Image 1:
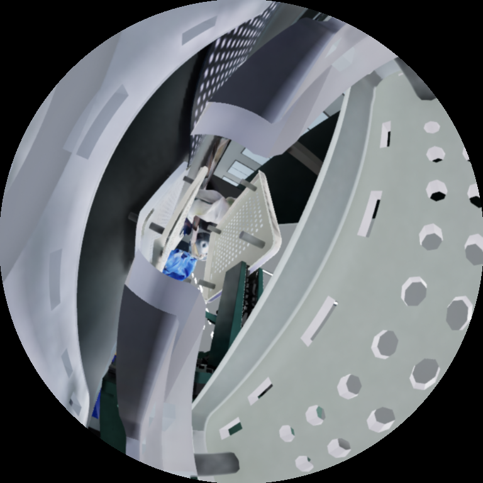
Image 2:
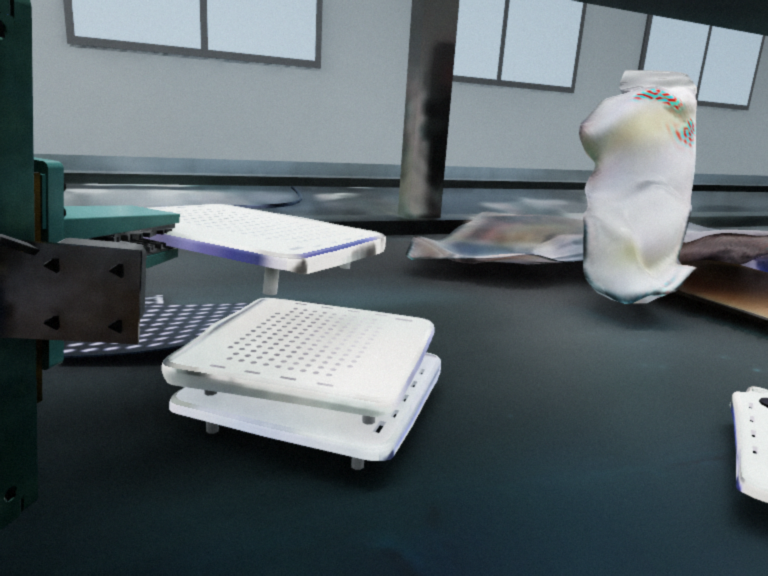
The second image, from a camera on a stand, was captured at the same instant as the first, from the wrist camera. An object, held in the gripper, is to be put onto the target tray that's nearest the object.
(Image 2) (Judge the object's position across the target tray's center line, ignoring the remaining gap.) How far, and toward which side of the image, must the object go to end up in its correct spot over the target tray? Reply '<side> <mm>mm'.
right 36.5mm
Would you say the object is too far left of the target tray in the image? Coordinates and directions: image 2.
Yes
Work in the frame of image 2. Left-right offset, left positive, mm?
36.5 mm
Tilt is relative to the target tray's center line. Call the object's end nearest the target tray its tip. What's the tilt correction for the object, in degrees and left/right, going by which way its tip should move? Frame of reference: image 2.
5° right
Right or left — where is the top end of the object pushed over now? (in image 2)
It is pushed over to the right.
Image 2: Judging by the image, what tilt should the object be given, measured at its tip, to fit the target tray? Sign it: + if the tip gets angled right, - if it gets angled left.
5°
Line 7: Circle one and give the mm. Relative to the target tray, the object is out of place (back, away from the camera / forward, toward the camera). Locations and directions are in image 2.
Back, away from the camera, 7.1 mm
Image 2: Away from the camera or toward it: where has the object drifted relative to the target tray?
Away from it
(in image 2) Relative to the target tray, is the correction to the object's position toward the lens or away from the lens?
Toward the lens
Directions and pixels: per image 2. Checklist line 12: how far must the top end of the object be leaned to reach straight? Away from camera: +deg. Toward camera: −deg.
-2°
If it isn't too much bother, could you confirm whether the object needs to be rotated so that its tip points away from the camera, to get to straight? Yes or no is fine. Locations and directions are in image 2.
Yes
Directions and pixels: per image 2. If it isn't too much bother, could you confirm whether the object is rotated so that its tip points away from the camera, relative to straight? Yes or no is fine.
No
